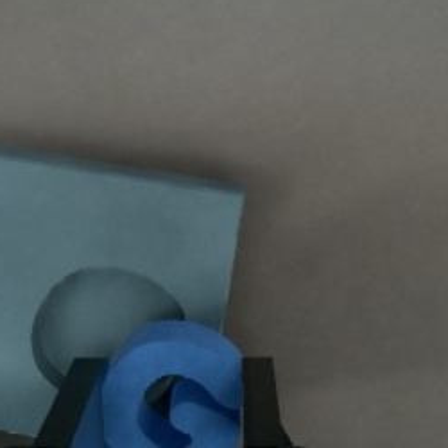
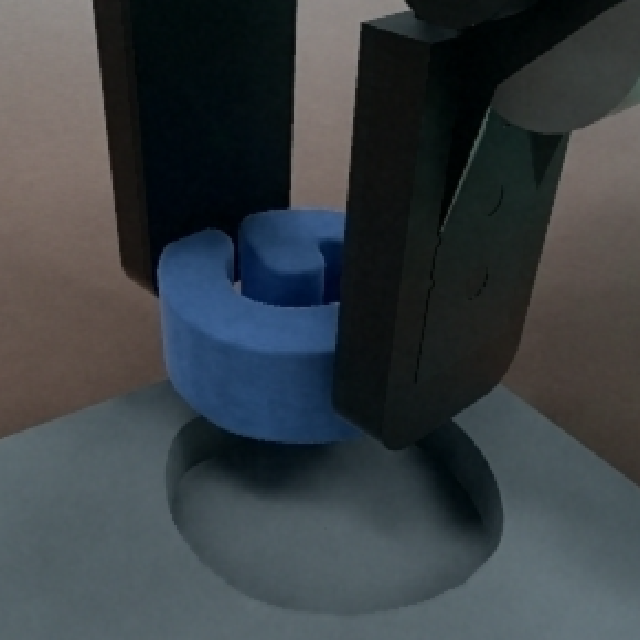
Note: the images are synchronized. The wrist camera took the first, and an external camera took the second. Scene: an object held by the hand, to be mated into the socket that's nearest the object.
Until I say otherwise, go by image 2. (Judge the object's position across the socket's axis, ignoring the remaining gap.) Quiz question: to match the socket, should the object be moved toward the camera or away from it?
Toward it
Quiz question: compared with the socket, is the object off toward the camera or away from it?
Away from it
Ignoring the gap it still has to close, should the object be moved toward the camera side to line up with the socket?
Yes
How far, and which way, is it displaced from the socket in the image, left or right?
4.3 mm left
